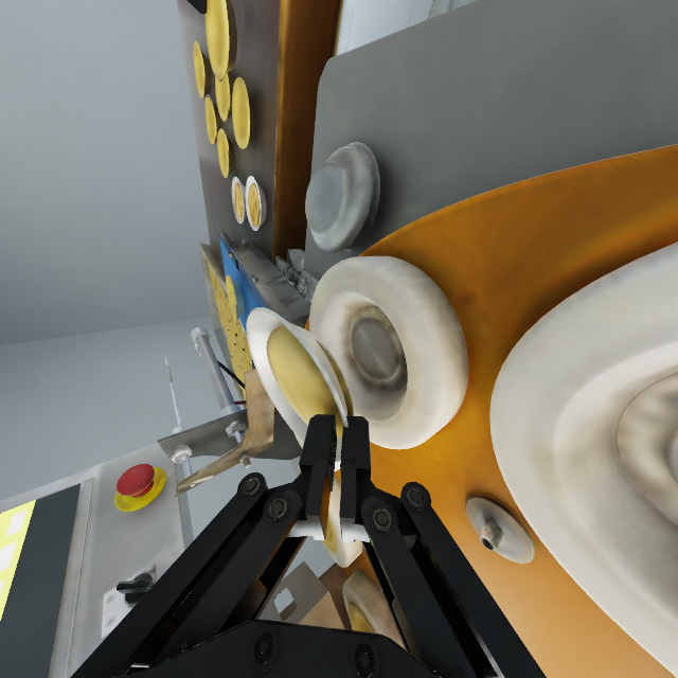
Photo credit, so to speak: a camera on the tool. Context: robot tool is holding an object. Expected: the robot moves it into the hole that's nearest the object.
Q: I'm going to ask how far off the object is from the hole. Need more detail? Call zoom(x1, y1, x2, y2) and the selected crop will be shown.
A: zoom(250, 240, 490, 480)
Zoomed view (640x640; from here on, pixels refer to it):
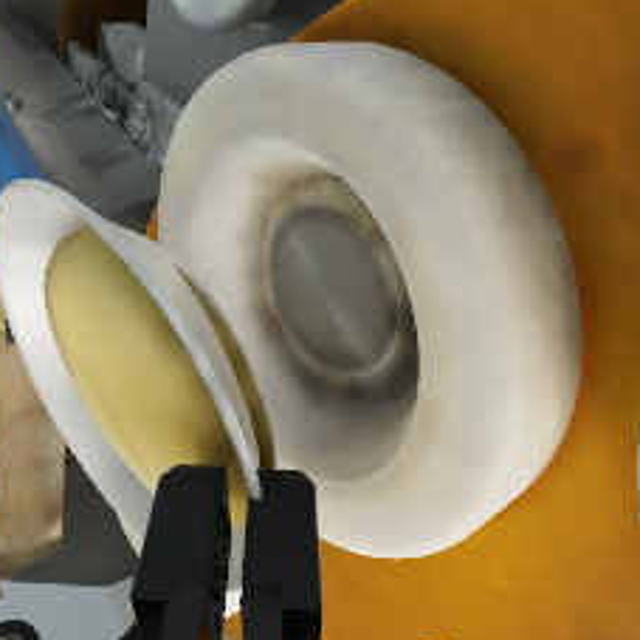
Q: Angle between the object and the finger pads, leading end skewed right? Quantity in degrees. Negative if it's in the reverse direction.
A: 41.5
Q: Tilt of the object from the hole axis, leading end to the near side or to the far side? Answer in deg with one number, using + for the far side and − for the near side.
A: 1.3
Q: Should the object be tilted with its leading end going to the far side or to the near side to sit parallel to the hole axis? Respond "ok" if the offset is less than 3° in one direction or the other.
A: ok
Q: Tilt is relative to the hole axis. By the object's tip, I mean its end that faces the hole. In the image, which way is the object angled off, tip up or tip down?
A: Tip up
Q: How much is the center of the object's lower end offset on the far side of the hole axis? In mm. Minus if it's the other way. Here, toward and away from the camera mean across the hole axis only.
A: -0.8
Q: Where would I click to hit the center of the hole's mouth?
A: [280, 314]
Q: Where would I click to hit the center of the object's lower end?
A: [170, 352]
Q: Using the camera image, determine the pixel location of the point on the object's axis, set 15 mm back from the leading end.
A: [101, 396]
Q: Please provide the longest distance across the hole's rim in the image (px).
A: 351 px
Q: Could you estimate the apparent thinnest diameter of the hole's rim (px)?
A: 206 px
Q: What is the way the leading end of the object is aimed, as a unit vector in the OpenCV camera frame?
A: [0.72, -0.40, 0.57]
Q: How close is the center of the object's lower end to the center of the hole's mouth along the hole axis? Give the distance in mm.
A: 26.5 mm
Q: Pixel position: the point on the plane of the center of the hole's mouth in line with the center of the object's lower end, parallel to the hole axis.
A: [282, 315]
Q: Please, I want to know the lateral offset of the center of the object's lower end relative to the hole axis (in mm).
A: 0.8 mm
